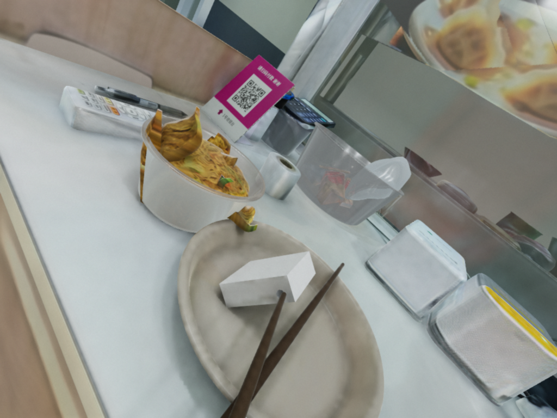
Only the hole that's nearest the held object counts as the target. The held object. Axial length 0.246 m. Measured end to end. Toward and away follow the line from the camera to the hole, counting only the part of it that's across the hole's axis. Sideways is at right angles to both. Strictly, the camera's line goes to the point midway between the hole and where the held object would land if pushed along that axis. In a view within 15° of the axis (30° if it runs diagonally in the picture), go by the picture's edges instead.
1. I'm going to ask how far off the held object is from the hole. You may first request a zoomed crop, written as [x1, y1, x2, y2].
[230, 240, 330, 340]
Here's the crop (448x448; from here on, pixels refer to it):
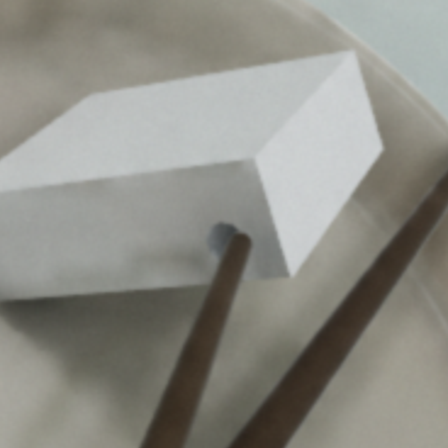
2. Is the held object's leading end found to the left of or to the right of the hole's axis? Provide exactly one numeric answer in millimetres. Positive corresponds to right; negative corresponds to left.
1.5
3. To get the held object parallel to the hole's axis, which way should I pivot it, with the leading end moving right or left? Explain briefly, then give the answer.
Leading end at (242, 239)
30 mm back along its center line: (199, 351)
If it were straight, that would be at (155, 344)
The difference has a component of 38.7 px right
At about 7.72 px/mm, that's 38.7 / 7.72 = 5.0 mm
Its tail end leans asin(5.0 / 30) = 10° that way, so its leading end points left
Final answer: Right
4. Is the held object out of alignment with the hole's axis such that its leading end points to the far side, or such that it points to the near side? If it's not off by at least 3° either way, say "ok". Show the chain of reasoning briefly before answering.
Leading end at (242, 239)
30 mm back along its center line: (199, 351)
If it were straight, that would be at (155, 344)
The difference has a component of 21.5 px to the near side
At about 5.86 px/mm, that's 21.5 / 5.86 = 3.7 mm
Its tail end leans asin(3.7 / 30) = 7° that way, so its leading end points to the far side
Final answer: Far side
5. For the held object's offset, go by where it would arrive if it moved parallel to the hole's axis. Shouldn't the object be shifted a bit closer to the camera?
No
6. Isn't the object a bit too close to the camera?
Yes
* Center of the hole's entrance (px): (226, 242)
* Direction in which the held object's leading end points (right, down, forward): [0.21, -0.20, 0.96]
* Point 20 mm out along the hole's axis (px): (170, 308)
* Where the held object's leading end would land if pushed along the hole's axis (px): (246, 234)
